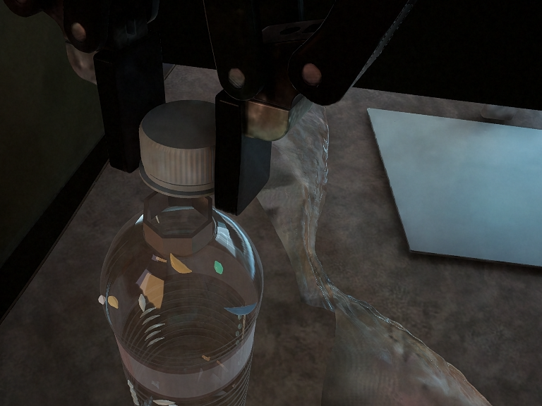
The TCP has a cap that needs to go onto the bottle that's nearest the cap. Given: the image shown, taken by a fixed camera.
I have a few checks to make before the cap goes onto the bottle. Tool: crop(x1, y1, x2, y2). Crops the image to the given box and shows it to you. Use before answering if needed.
crop(80, 120, 270, 310)
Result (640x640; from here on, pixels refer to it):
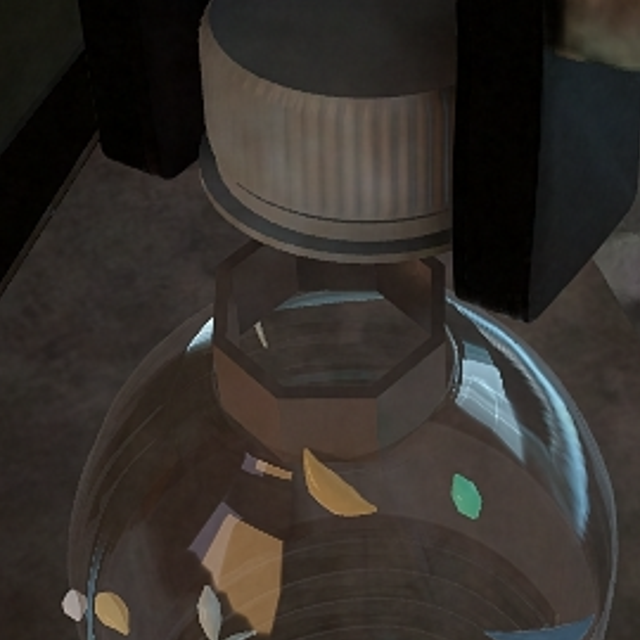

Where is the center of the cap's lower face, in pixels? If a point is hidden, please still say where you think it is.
(373, 159)

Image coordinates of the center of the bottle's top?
(330, 302)

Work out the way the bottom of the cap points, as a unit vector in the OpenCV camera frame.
[-0.06, 0.78, 0.63]

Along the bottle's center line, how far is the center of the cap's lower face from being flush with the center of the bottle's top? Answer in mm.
24.5 mm

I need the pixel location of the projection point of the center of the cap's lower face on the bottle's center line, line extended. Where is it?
(319, 144)

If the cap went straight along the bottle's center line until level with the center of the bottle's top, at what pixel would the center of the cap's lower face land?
(379, 316)

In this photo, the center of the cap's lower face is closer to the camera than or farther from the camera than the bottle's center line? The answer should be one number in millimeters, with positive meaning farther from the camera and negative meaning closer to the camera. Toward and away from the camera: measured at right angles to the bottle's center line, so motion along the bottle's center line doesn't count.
-2.0

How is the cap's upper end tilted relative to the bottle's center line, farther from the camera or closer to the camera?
Farther

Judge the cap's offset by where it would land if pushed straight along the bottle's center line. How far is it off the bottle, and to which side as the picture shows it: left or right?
4.7 mm to the right

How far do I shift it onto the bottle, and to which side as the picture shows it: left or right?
4.7 mm to the left
